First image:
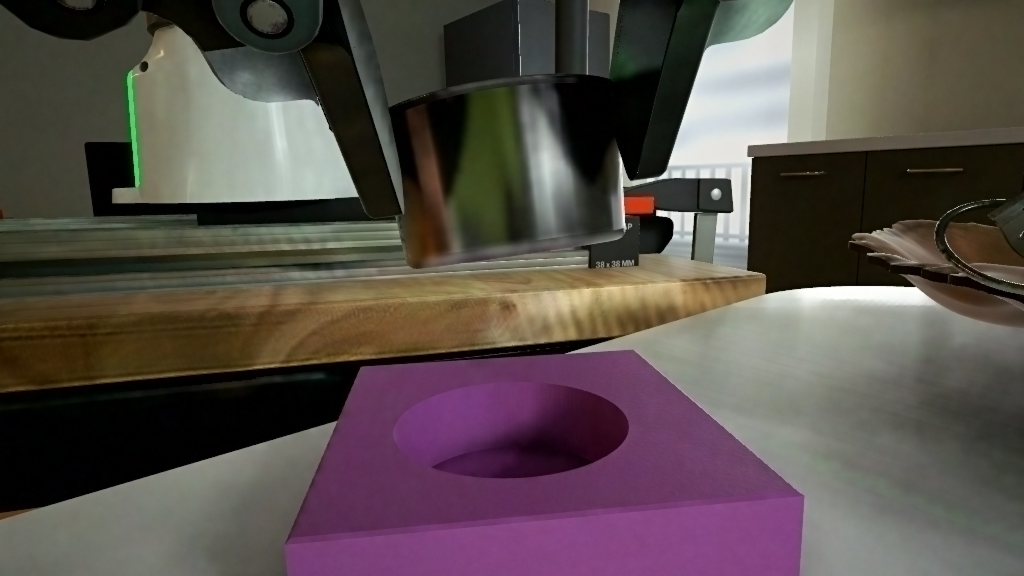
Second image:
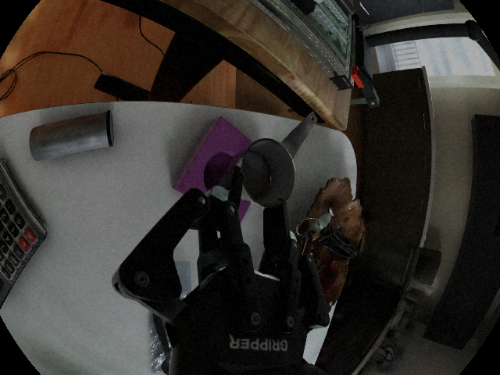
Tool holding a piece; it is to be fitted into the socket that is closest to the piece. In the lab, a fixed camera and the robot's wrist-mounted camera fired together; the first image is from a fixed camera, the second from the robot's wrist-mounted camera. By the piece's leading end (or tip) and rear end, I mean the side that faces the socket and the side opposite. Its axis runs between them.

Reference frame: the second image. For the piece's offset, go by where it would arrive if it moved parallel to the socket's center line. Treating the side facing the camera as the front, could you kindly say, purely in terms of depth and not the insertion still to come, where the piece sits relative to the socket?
Behind it
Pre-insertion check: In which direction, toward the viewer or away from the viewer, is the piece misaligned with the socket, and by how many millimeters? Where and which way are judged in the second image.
Away from the viewer, 4 mm
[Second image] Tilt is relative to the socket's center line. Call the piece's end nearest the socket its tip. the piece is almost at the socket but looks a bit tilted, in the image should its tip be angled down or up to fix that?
its tip should be angled up.
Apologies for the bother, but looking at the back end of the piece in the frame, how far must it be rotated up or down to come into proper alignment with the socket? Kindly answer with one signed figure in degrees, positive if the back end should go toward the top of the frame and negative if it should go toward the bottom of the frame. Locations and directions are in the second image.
-8.7°
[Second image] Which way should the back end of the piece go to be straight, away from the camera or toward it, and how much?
Away from the camera, 2.5 degrees.
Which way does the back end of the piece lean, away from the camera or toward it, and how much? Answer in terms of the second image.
Toward the camera, 2.5 degrees.
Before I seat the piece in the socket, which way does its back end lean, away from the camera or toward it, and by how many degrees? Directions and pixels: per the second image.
Toward the camera, by 2.5 degrees.
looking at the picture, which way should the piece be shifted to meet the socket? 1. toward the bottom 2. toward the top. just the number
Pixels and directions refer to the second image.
1
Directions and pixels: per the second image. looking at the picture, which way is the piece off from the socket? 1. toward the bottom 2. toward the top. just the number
2
